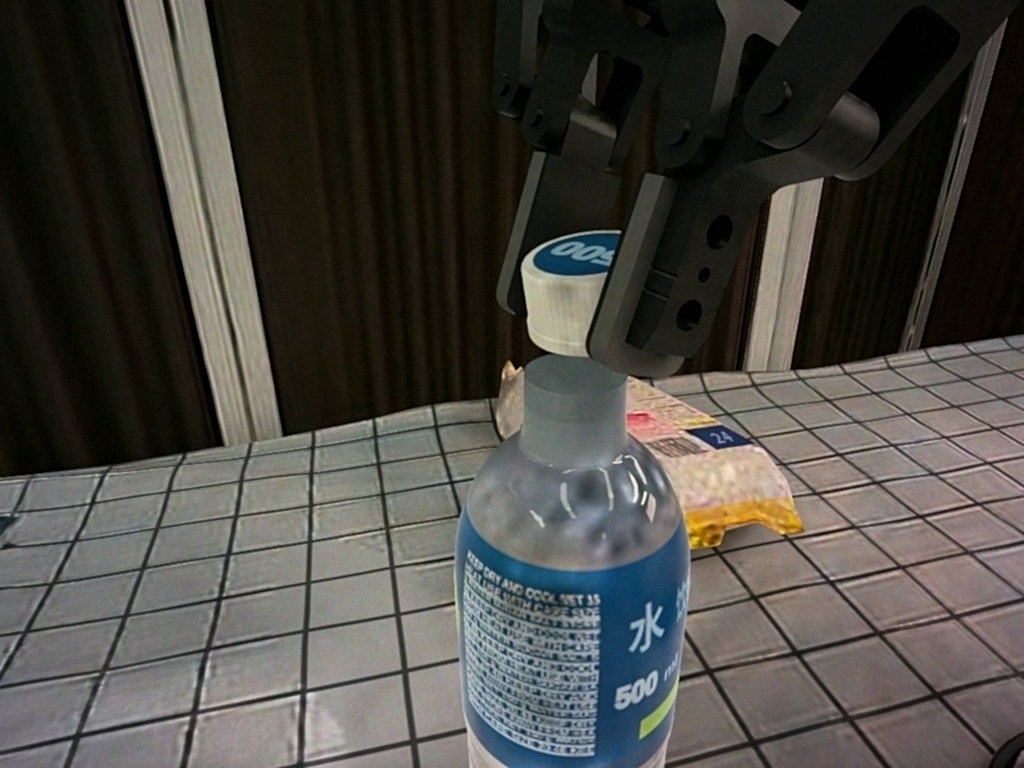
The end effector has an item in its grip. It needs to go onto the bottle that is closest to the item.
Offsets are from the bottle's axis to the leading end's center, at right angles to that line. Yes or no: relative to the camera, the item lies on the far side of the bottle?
No

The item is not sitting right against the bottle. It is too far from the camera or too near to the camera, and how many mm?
Too near to the camera, by 1.8 mm.

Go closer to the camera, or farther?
Farther.

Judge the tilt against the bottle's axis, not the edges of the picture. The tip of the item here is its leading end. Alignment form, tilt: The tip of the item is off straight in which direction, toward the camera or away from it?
The tip is off straight by 6° away from the camera.

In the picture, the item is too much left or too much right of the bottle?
Too much right

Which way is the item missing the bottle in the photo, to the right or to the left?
It's missing it to the right.

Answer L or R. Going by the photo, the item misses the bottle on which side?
R

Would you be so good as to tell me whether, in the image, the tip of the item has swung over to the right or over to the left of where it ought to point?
It has swung 7° over to the right.
